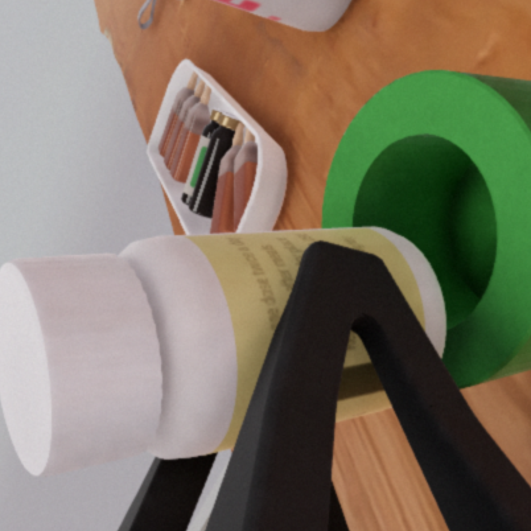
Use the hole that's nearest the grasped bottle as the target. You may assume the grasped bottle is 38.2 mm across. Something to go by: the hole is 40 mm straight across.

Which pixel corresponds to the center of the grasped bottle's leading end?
(387, 315)
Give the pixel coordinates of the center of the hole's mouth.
(416, 236)
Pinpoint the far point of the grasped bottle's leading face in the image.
(335, 319)
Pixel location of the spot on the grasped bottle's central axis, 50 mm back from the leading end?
(170, 347)
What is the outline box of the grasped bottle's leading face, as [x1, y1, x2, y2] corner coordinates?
[334, 230, 450, 399]
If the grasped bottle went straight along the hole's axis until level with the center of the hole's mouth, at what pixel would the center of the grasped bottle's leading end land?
(392, 314)
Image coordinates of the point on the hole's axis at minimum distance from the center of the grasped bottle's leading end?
(411, 236)
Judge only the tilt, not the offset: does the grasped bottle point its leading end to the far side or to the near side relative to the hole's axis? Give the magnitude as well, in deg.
near side, 1 deg
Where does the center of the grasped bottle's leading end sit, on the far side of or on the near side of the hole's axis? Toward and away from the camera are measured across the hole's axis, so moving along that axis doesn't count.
far side
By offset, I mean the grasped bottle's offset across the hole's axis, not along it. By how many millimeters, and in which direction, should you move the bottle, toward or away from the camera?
10 mm toward the camera
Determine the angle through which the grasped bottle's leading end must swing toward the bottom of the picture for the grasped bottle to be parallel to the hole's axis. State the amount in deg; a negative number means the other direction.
-1
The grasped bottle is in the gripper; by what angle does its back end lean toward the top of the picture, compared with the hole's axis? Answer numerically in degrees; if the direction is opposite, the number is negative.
1
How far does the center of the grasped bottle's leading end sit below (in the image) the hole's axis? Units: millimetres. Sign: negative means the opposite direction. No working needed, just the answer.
16
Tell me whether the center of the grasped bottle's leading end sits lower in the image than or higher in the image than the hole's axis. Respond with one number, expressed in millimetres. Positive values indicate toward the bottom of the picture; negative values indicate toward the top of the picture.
16
